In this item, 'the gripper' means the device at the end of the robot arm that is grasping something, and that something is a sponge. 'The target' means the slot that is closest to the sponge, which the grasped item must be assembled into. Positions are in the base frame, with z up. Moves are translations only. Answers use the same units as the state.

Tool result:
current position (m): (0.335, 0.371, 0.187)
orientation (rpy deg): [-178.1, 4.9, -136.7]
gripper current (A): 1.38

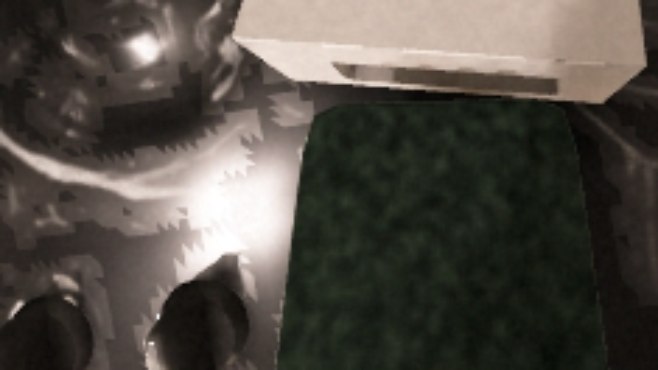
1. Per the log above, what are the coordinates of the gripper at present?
(0.335, 0.371, 0.187)
